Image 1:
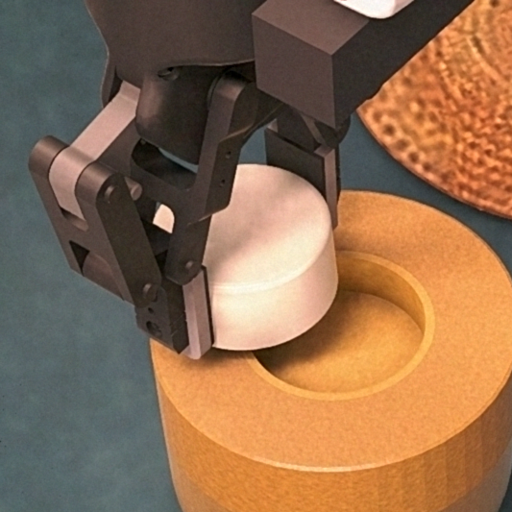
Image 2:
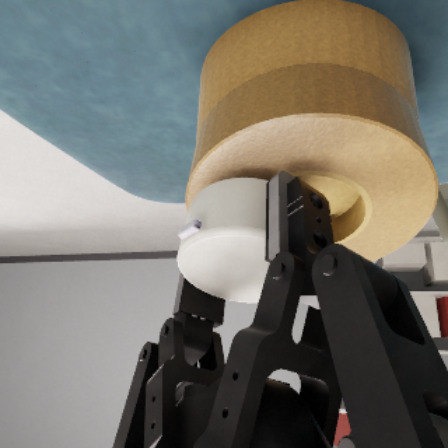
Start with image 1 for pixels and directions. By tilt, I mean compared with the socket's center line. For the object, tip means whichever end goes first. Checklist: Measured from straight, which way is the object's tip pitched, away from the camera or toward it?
The tip is pitched 2° toward the camera.

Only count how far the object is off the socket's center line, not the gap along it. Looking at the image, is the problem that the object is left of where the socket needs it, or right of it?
It's left of it.

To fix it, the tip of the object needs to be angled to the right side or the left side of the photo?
It needs to be angled to the left side.

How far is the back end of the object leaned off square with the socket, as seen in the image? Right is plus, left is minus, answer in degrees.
-2°

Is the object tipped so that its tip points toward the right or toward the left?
Its tip points toward the right.

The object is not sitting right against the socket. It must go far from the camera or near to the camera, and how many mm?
Near to the camera, by 9.6 mm.

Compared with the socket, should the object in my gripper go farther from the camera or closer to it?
It should go closer to the camera.

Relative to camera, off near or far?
Far
